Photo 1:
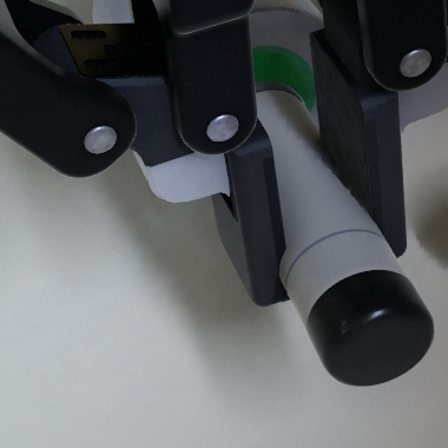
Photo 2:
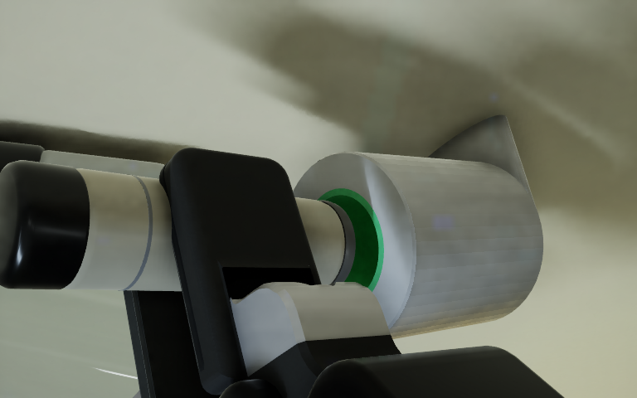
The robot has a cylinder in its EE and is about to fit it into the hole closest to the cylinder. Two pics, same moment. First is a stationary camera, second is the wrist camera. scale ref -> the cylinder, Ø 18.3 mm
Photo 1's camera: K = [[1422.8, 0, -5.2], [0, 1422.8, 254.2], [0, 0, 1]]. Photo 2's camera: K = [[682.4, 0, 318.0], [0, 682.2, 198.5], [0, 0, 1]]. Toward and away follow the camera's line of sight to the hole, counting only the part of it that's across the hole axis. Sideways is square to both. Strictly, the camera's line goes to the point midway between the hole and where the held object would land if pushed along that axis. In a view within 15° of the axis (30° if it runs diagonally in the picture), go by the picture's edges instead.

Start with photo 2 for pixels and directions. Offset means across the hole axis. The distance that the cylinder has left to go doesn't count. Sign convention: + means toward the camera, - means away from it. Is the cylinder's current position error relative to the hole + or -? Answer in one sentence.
The error is +.
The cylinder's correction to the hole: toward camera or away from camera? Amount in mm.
Away from camera, 2 mm.
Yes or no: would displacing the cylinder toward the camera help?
No
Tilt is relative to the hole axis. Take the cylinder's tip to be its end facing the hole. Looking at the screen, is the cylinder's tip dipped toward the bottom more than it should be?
Yes
